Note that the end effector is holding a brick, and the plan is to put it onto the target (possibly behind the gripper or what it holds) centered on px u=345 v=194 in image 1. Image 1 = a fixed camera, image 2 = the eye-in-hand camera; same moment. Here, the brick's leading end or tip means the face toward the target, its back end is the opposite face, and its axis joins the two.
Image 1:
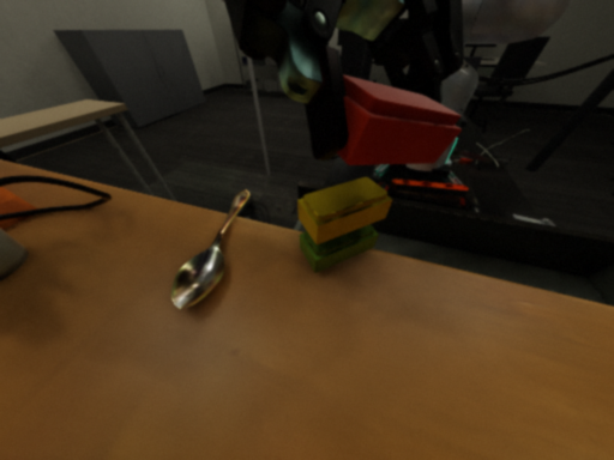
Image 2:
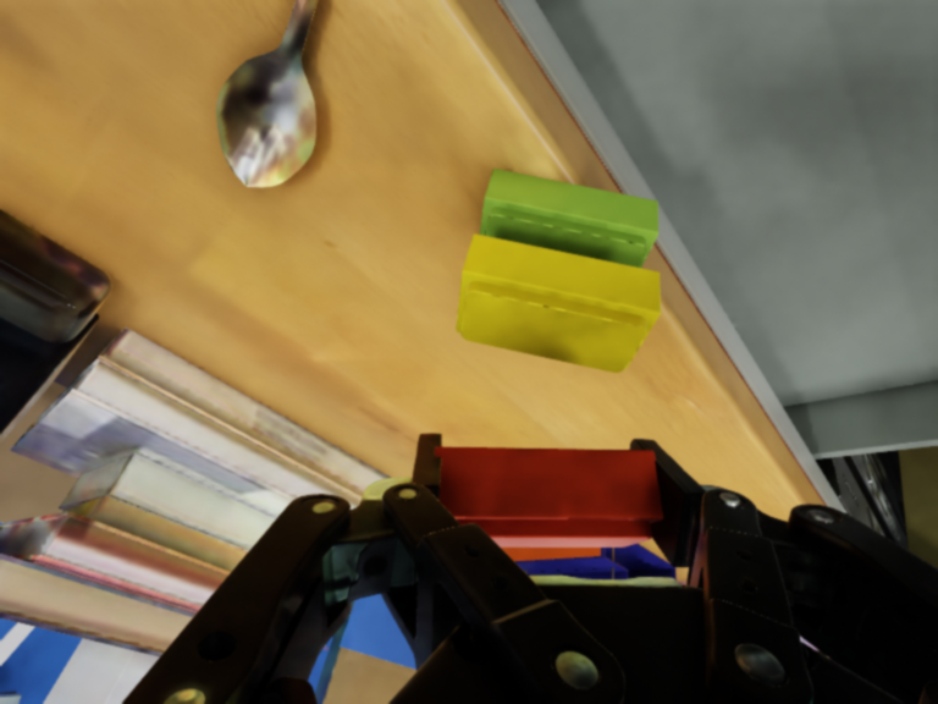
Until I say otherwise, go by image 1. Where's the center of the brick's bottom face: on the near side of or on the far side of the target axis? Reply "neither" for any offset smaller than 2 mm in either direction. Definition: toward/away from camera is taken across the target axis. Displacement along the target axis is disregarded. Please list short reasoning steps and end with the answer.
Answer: Image 1: leading end at (378, 147), target at (345, 194)
Image 2: leading end at (535, 462), target at (548, 334)
Let g be the gap along the axis, d the offset away from image 1's camera, and s the offset to the right in image 1
s ≈ 13.2 mm
In image 1 it looks 26.5 mm out along the axis: 0.82 g + 0.57 d - 0.03 s = 26.5
In image 2 it looks 40.0 mm out along the axis: 0.77 g - 0.41 d + 0.48 s = 40.0
Solving: g = 39.0 mm, d = -8.9 mm
=> near side
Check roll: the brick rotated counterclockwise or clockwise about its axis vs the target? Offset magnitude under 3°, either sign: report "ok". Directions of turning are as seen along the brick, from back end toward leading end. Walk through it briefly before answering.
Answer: Across its leading end, its midline runs from (361, 132) to (397, 164)
Matched to the target, that would run from (361, 132) to (397, 164)
So it's rolled about 0°
=> ok
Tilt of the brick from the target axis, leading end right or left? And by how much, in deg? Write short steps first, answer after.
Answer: Leading end at (378, 147)
20 mm back along its center line: (401, 106)
If it were straight, that would be at (389, 104)
The difference has a component of 12.1 px right
At about 2.29 px/mm, that's 12.1 / 2.29 = 5.3 mm
Its back end leans asin(5.3 / 20) = 15° that way, so its leading end points left
=> left, 15°
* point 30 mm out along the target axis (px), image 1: (352, 153)
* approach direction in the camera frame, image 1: [0.01, 0.69, 0.72]
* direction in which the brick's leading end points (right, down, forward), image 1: [-0.26, 0.64, 0.73]
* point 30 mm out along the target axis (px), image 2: (536, 411)
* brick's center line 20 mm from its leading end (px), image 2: (540, 529)
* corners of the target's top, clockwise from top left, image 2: (465, 288), (650, 328), (621, 375), (459, 339)
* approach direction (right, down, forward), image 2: [0.20, -0.79, 0.58]
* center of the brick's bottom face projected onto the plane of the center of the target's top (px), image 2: (549, 362)
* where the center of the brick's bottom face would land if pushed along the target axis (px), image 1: (363, 204)
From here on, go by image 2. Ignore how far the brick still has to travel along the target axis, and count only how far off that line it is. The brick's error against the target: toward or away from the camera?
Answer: Away
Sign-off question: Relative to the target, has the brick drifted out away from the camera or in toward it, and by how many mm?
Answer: Out away from the camera, 15.6 mm
